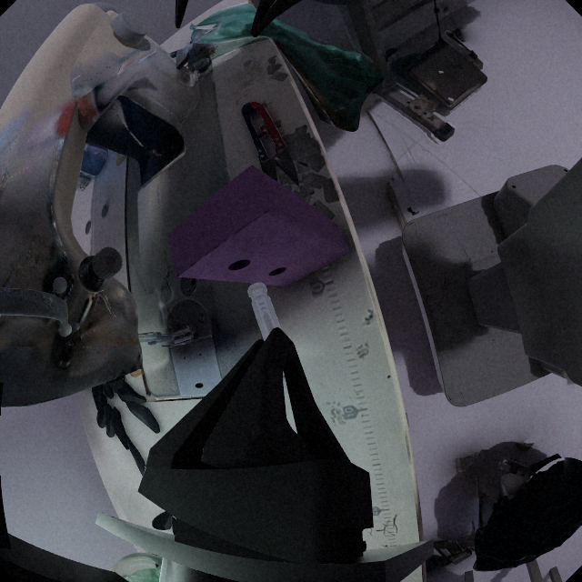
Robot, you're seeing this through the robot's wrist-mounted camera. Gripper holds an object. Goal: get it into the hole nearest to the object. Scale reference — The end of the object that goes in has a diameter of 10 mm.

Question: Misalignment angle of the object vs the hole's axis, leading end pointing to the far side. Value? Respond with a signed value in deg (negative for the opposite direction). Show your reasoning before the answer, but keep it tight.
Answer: If it were straight, the object would be seen about 74° from end-on
It's seen about 74° from end-on
Its tail end leans 74 - 74 = 0°
Answer: 0
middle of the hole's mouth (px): [239, 265]
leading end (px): [255, 285]
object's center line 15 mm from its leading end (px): [264, 312]
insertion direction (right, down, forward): [-0.35, -0.91, 0.22]
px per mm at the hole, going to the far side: 0.7
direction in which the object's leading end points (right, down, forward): [-0.34, -0.91, 0.22]
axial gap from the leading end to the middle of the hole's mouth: 12.7 mm
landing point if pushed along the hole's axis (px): [248, 263]
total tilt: 0°
